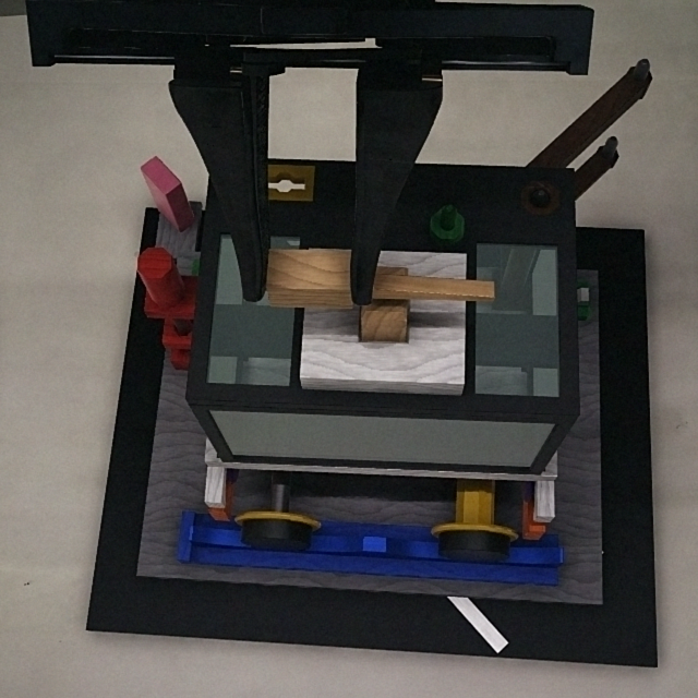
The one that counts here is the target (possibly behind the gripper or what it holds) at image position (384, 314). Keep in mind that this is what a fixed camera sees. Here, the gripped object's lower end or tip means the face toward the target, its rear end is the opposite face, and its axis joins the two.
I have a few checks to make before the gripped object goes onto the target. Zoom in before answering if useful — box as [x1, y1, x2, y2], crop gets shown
[200, 160, 550, 510]
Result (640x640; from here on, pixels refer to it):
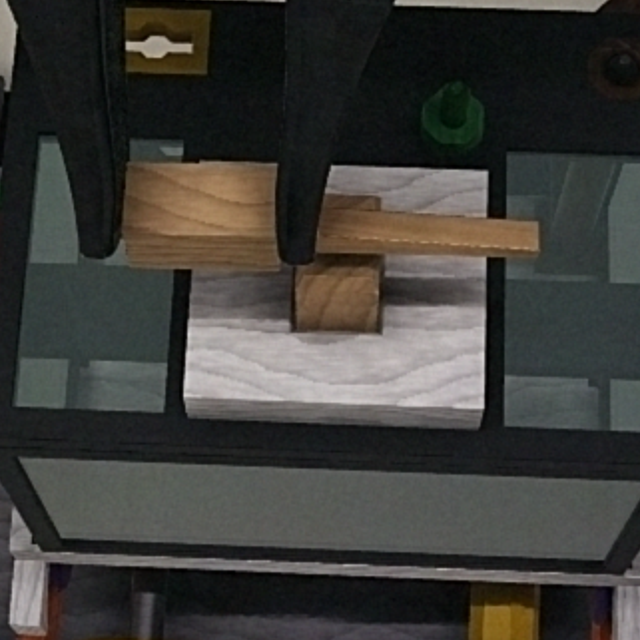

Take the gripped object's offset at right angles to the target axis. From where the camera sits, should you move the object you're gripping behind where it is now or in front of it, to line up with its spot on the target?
Behind

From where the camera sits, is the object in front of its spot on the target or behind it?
in front

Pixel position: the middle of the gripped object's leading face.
(334, 238)

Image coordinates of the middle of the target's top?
(338, 281)

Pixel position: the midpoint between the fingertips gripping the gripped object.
(200, 236)

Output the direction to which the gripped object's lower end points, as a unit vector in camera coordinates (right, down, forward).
[0.02, 0.31, 0.95]

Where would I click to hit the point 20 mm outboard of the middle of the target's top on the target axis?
(338, 243)

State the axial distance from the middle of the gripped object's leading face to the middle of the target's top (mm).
32 mm

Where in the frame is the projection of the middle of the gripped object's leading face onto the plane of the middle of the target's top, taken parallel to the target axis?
(334, 298)

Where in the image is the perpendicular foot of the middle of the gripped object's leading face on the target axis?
(338, 220)

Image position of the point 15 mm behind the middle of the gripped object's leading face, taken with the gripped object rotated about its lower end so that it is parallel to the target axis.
(334, 206)
